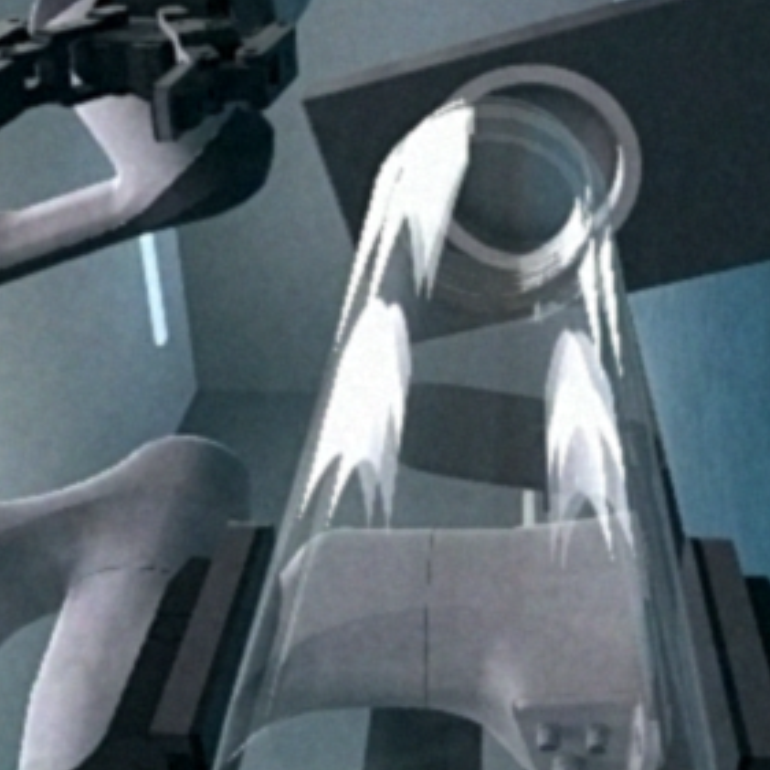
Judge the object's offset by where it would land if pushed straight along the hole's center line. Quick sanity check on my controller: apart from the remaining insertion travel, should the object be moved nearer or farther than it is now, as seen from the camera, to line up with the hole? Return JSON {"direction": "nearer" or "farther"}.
{"direction": "farther"}

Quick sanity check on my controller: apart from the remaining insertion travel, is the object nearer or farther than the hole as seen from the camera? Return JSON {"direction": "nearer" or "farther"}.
{"direction": "nearer"}

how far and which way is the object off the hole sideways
12 mm left

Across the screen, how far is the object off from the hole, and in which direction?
12 mm to the left

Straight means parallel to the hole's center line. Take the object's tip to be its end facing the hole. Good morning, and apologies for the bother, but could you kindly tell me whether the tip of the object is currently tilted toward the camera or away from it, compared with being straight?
Toward

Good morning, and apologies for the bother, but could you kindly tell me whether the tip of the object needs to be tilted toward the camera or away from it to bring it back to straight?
Away
